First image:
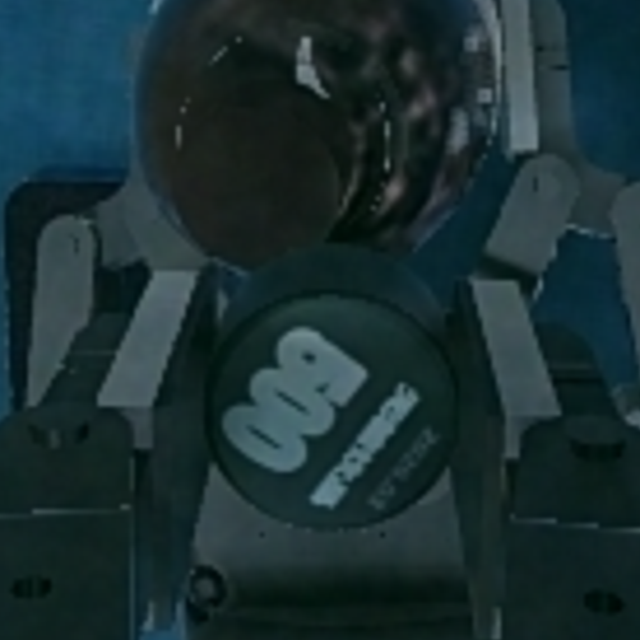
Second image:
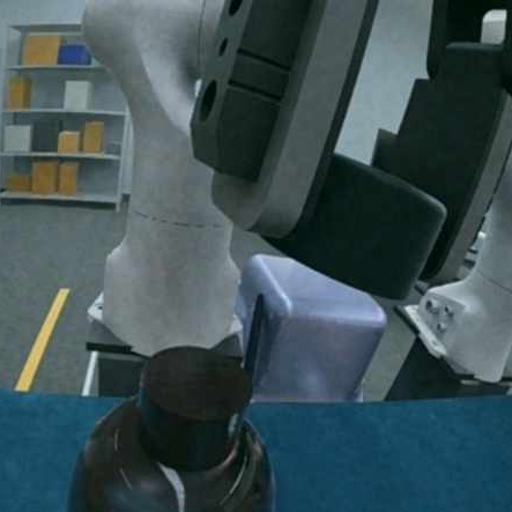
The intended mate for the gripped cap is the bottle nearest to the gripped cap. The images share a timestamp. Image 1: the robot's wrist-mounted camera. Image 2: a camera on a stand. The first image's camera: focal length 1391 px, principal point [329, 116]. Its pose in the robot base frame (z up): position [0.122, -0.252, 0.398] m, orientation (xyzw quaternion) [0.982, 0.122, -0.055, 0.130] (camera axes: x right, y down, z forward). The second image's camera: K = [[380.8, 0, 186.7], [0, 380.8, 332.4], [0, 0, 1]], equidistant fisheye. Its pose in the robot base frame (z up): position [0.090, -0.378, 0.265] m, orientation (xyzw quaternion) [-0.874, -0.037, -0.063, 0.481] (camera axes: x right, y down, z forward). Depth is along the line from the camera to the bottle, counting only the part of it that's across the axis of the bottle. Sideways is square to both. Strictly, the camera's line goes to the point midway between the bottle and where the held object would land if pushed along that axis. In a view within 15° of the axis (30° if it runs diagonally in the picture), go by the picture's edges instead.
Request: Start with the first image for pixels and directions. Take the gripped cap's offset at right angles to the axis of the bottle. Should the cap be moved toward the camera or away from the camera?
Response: toward the camera
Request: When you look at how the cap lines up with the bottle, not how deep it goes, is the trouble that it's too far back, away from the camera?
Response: Yes
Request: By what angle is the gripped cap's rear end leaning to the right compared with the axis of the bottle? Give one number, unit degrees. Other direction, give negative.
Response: 6.4
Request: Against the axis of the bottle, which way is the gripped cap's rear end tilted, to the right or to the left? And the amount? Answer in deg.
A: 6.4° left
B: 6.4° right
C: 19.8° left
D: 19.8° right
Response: B
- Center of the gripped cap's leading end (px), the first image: [333, 357]
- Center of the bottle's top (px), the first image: [255, 189]
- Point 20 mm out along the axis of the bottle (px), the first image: [225, 236]
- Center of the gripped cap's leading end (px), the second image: [333, 257]
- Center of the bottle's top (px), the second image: [198, 378]
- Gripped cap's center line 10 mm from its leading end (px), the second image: [356, 202]
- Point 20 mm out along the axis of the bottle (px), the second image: [215, 294]
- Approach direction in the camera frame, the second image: [-0.15, 0.84, 0.53]
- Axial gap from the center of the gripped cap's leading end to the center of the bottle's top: 32.7 mm
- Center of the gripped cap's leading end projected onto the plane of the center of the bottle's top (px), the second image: [281, 405]
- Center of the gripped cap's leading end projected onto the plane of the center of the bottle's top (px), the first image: [365, 261]
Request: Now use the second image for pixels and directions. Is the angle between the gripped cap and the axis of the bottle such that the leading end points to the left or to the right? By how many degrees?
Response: 6.1° left
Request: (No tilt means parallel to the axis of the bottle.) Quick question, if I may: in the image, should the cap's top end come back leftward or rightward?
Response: It should come back 6.1° leftward.
